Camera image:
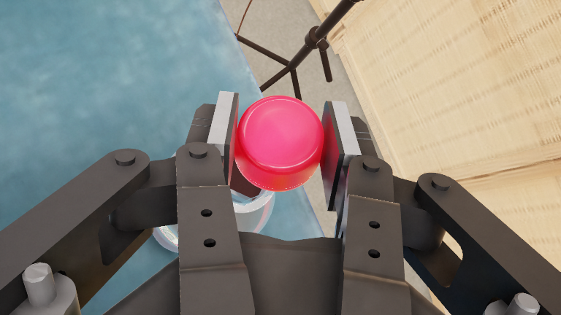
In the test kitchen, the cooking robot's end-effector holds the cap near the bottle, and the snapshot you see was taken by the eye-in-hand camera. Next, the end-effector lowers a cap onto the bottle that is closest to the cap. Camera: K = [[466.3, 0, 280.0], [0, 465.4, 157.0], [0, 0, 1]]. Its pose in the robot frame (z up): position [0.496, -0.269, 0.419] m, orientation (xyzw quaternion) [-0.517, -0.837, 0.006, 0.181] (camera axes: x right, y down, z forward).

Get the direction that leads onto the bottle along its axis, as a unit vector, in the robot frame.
[0.00, 0.00, -1.00]
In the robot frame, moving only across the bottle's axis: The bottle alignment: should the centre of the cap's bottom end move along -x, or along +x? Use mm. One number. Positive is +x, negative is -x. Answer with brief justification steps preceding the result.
Move right ≈ -7.3 mm, along [-0.42, 0.91, 0.00]
Move toward the bottom of the picture ≈ 4.7 mm, along [0.91, 0.42, 0.00]
x: -7.3 × -0.42 + 4.7 × 0.91 = 7.3 mm
Answer: 7.3
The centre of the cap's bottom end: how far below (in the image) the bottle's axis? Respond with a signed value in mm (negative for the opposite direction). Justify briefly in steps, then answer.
Leading end at [277, 151], bottle at [251, 167]
Gap along the axis ≈ 10.3 mm
Pushed straight on, it lands at [269, 156]
Its miss has a component of 11.9 px toward the top of the picture
Scale that way ≈ 2.53 px/mm
Offset = 11.9 / 2.53 = 4.7 mm
Answer: -4.7
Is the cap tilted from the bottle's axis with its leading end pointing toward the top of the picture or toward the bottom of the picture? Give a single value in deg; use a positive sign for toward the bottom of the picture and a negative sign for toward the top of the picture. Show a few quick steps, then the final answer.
Leading end at [277, 151]
10 mm back along its center line: [279, 140]
If it were straight, that would be at [285, 145]
The difference has a component of 4.8 px toward the top of the picture
At about 2.78 px/mm, that's 4.8 / 2.78 = 1.7 mm
Its rear end leans asin(1.7 / 10) = 10° that way, so its leading end points toward the bottom of the picture
Answer: 10
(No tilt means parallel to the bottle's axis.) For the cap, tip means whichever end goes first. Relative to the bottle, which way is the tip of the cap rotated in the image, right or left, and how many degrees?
Right, 12 degrees
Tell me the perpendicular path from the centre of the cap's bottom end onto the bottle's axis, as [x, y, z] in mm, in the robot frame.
[7.3, -4.6, 0.0]
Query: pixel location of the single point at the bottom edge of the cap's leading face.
[277, 192]
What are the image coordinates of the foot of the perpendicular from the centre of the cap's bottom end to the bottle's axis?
[257, 162]
